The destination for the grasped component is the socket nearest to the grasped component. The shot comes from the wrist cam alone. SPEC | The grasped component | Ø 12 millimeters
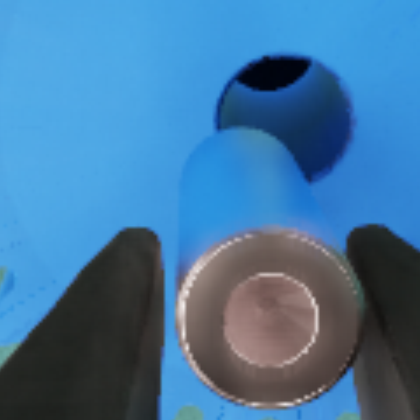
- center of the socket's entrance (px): (285, 121)
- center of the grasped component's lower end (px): (240, 187)
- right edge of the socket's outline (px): (350, 122)
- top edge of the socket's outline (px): (286, 57)
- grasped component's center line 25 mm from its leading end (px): (252, 238)
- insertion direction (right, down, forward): [0.04, -0.24, 0.97]
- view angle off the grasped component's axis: 10 degrees
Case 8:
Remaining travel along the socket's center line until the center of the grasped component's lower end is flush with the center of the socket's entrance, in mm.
Unclear when looking along the axis: about 1 to 17 mm. A side view would help.
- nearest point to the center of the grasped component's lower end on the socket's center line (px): (290, 144)
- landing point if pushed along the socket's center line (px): (238, 161)
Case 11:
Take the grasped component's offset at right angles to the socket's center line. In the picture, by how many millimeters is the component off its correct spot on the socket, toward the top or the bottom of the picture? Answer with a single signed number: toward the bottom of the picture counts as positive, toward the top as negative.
+4.4 mm
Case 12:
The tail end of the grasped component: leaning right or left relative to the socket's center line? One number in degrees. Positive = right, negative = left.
1
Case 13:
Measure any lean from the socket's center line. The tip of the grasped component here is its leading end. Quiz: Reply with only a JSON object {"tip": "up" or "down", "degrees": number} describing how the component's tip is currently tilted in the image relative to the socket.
{"tip": "down", "degrees": 7}
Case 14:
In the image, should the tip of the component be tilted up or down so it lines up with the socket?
up
